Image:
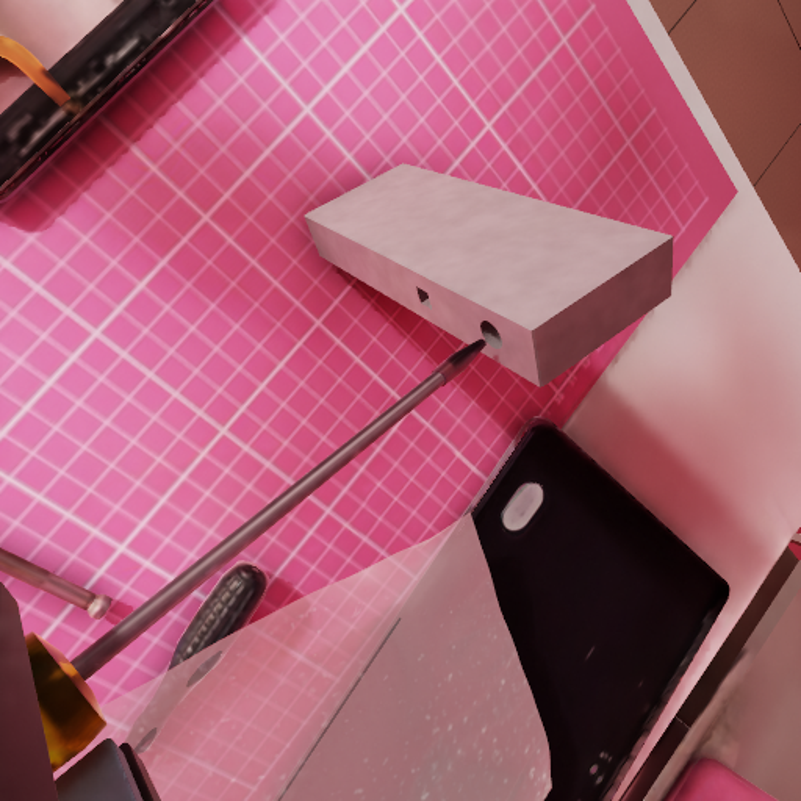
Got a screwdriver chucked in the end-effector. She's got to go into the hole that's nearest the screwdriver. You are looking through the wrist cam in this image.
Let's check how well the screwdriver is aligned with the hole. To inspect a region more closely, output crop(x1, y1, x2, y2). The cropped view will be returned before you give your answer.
crop(370, 270, 530, 430)
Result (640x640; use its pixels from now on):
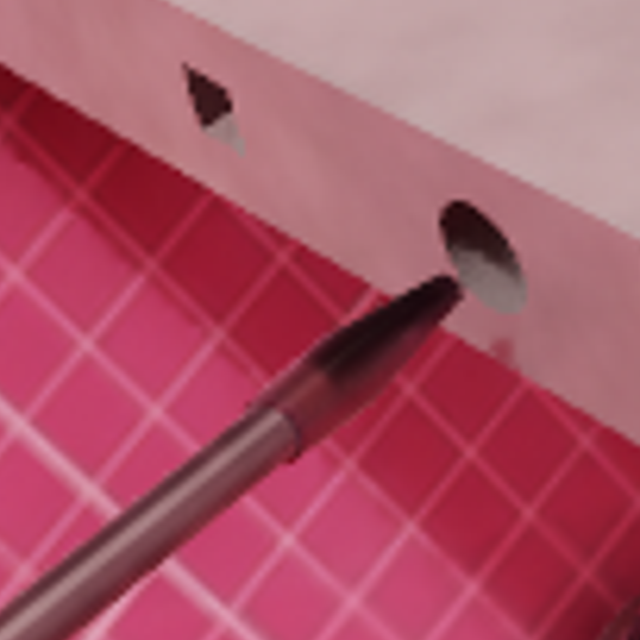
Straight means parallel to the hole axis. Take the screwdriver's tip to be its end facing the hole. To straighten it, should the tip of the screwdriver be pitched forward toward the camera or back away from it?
The tip should be pitched forward toward the camera.
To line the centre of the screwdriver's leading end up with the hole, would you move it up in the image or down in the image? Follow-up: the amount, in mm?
0.3 mm up
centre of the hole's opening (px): x=483, y=258
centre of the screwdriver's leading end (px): x=447, y=288
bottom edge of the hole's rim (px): x=519, y=314
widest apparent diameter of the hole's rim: 132 px
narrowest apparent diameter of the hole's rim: 60 px
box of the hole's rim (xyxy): [440, 200, 527, 315]
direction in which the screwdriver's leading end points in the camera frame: [0.63, -0.51, 0.58]
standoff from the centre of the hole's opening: 2.8 mm
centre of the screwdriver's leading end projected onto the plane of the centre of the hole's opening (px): x=485, y=264
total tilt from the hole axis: 20 degrees
